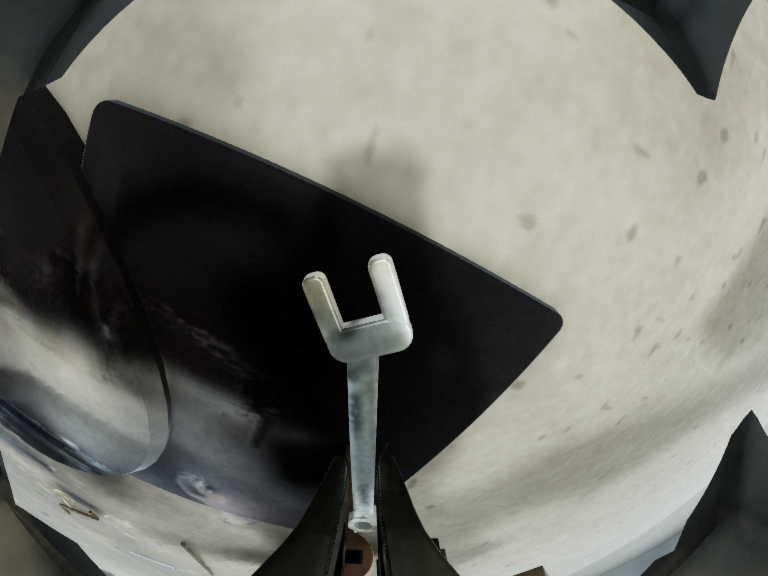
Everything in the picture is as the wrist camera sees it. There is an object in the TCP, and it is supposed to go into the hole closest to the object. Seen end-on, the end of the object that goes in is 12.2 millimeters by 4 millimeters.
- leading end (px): x=363, y=527
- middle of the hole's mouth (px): x=342, y=556
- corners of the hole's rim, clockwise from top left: x=326, y=548, x=360, y=551, x=359, y=563, x=324, y=560
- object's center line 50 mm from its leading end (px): x=362, y=454
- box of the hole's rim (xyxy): [324, 548, 360, 563]
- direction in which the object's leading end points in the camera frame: [-0.03, 0.91, 0.40]
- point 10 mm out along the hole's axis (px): x=341, y=549
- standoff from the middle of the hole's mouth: 11.3 mm
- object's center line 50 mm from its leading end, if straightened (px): x=364, y=469
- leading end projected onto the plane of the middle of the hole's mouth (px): x=363, y=536

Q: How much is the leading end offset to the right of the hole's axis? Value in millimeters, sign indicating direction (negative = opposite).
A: +9.4

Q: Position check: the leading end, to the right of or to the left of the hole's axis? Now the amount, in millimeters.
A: right, 9.4 mm

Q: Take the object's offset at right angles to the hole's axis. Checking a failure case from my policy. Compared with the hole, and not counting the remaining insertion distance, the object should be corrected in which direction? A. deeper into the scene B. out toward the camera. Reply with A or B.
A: B

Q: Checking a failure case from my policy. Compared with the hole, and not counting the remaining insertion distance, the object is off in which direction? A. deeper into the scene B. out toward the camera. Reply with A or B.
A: A

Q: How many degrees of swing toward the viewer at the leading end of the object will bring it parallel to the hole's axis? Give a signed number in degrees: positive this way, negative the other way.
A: -6

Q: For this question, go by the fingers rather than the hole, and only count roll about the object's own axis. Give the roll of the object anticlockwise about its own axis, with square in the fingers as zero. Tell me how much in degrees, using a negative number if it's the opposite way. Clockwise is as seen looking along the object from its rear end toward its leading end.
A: -1
